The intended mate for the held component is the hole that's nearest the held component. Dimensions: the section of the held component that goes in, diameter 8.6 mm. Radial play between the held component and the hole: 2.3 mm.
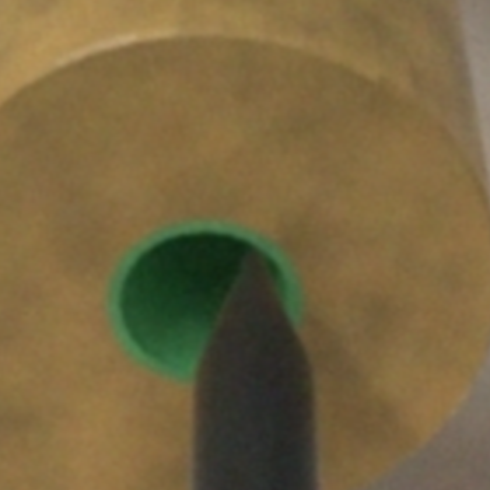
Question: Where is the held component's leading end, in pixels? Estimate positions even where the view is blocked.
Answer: (252, 249)
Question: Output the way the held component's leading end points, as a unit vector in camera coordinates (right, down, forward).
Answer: [0.00, -0.71, 0.70]
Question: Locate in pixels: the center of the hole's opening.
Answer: (205, 304)
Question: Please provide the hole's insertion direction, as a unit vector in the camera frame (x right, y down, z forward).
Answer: [-0.01, -0.71, 0.70]
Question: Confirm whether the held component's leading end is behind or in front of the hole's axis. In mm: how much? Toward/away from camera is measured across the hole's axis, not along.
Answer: in front, 7 mm
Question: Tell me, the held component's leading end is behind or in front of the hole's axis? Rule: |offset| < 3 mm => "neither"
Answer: in front
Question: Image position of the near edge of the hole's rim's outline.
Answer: (203, 231)
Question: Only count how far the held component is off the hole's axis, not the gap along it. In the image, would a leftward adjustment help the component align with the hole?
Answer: Yes
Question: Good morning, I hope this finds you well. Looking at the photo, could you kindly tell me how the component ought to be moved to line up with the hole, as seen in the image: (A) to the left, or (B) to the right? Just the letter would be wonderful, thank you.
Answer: A
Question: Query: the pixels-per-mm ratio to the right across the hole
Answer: 12.9
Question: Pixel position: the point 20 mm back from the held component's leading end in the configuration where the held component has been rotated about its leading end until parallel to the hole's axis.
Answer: (257, 417)
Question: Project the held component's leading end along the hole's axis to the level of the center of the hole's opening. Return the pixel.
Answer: (252, 228)
